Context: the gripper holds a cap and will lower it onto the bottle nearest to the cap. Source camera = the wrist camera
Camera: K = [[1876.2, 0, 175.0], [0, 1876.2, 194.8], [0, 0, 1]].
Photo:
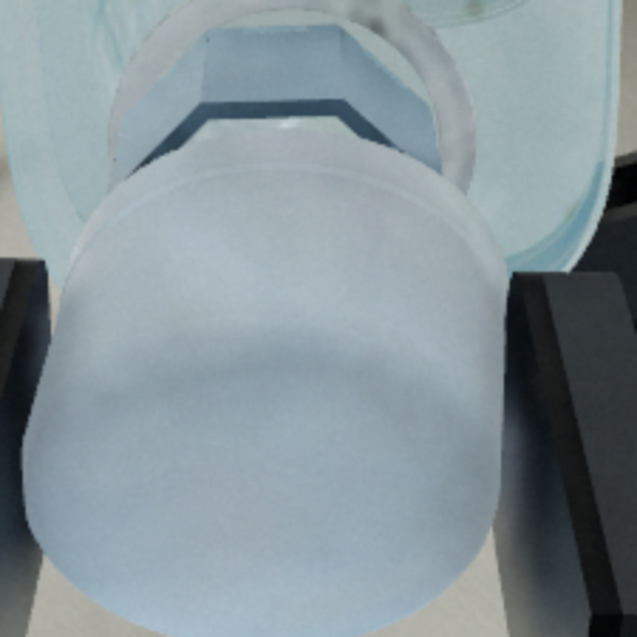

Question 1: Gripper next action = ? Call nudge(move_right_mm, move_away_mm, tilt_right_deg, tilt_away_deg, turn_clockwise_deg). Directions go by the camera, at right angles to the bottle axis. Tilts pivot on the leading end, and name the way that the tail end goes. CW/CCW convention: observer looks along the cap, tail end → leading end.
nudge(-0.6, 0.3, 1, -15, 0)
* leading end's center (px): (286, 299)
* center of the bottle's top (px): (278, 255)
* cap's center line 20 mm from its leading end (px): (282, 509)
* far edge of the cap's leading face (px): (285, 450)
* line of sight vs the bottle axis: 26°
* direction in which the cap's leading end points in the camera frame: [0.06, -0.64, 0.77]
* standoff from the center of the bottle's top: 7.8 mm
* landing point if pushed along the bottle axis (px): (286, 252)
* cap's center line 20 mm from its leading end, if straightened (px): (285, 446)
